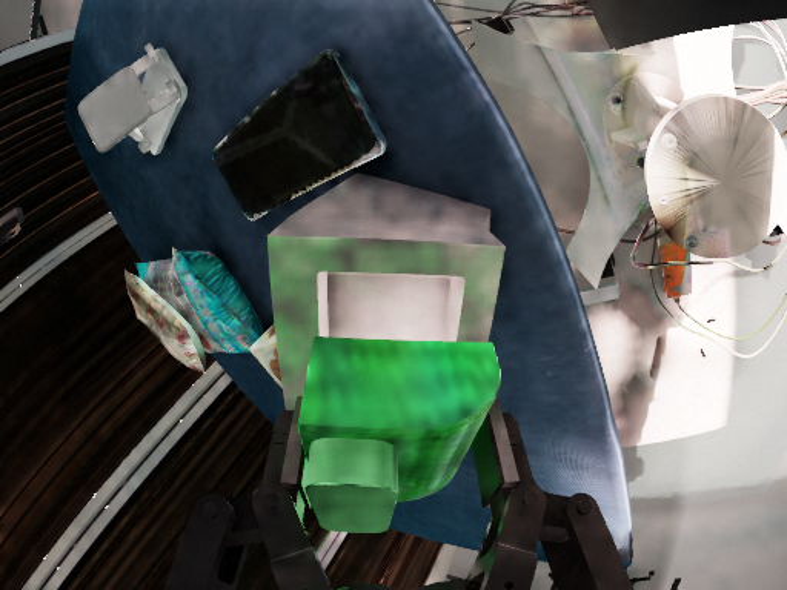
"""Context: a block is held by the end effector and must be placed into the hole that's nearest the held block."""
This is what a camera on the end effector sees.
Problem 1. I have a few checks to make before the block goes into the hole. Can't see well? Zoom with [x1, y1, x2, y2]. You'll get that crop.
[210, 200, 600, 590]
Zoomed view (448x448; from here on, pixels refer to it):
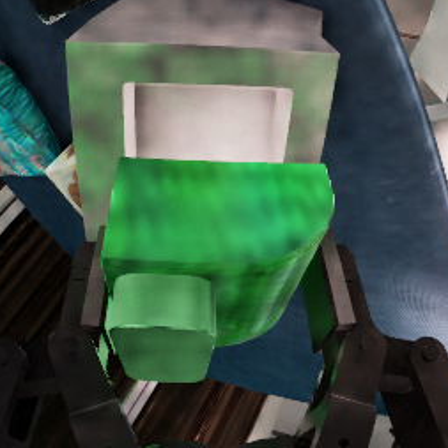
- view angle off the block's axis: 55°

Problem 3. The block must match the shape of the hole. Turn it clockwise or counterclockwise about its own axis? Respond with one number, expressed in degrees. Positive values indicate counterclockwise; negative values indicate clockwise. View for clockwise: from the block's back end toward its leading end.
1

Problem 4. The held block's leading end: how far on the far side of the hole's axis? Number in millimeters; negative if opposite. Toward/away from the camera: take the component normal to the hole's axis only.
4.1
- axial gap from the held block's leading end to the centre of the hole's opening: 33.0 mm
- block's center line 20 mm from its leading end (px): x=216, y=275
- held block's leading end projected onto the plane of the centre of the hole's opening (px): x=212, y=173

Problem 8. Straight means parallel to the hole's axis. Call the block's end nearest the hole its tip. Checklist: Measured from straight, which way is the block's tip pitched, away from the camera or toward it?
The tip is pitched 15° toward the camera.

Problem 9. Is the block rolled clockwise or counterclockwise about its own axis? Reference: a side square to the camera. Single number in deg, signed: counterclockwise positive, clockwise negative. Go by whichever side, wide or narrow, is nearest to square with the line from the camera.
-6
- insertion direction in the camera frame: [-0.03, -0.41, 0.91]
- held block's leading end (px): x=215, y=224
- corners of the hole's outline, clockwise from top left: x=122, y=81, x=294, y=88, x=271, y=231, x=129, y=227

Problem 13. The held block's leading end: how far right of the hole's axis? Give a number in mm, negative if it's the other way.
2.9

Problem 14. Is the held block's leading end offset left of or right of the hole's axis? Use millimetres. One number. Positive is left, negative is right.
-2.9
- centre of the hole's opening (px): x=204, y=165
